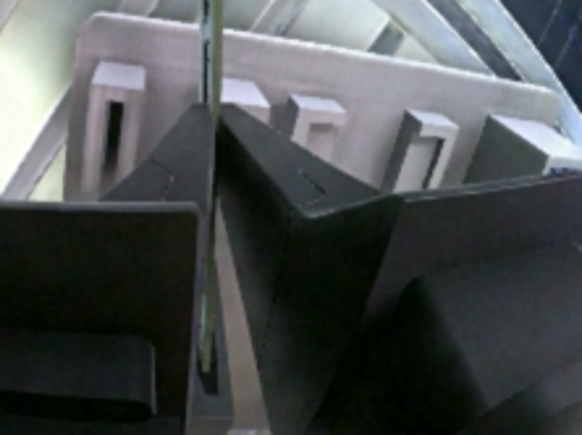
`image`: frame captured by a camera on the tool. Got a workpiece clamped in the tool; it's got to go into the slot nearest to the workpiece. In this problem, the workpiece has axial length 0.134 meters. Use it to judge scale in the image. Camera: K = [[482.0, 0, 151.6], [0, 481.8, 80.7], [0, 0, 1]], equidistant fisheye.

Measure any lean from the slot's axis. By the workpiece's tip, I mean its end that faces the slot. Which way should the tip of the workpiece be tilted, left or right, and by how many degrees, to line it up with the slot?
Left, 10.4 degrees
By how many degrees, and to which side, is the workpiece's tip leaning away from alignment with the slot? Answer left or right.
10.4 degrees, right
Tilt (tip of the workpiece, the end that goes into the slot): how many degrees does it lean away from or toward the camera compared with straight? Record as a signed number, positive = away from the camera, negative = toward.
-2.5°
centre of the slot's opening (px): (206, 351)
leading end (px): (202, 336)
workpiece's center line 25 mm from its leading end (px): (205, 270)
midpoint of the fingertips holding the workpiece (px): (207, 125)
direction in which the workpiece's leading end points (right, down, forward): [0.02, 0.98, 0.22]
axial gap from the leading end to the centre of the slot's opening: 7.4 mm
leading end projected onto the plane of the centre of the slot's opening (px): (197, 351)
